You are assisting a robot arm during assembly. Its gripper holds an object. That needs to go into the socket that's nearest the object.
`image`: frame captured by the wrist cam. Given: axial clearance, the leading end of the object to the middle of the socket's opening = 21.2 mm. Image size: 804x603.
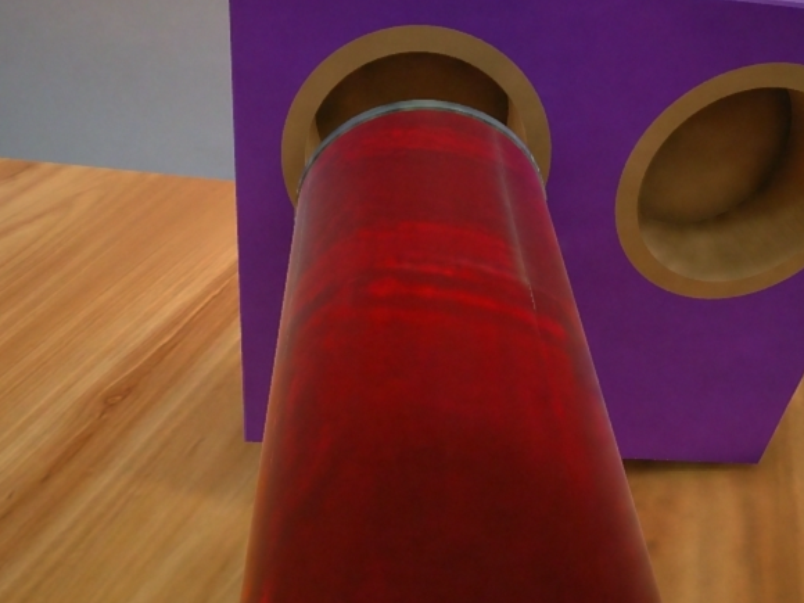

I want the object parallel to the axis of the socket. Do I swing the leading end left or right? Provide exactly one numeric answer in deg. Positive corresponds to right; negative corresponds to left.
-1
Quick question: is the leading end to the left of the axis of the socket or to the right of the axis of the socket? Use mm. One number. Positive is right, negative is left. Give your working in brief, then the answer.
Leading end at [421, 215], socket at [417, 164]
Gap along the axis ≈ 21.2 mm
Pushed straight in, it lands at [415, 161]
Its miss has a component of 1.0 px left
Scale that way ≈ 5.39 px/mm
Offset = 1.0 / 5.39 = 0.2 mm
So: -0.2
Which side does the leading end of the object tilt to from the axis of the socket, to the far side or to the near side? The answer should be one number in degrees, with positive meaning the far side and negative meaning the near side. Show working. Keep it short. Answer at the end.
Leading end at [421, 215]
50 mm back along its center line: [437, 462]
If it were straight, that would be at [441, 428]
The difference has a component of 35.9 px to the far side
At about 6.43 px/mm, that's 35.9 / 6.43 = 5.6 mm
Its tail end leans asin(5.6 / 50) = 6° that way, so its leading end points to the near side
So: -6
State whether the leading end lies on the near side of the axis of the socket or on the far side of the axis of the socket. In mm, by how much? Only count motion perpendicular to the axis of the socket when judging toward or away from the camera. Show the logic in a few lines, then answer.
Leading end at [421, 215], socket at [417, 164]
Gap along the axis ≈ 21.2 mm
Pushed straight in, it lands at [415, 161]
Its miss has a component of 3.4 px to the near side
Scale that way ≈ 5.03 px/mm
Offset = 3.4 / 5.03 = 0.7 mm
So: 0.7 mm to the near side
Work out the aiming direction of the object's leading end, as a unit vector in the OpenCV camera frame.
[-0.05, -0.67, 0.74]
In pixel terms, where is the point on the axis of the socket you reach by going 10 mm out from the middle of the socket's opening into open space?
[419, 188]
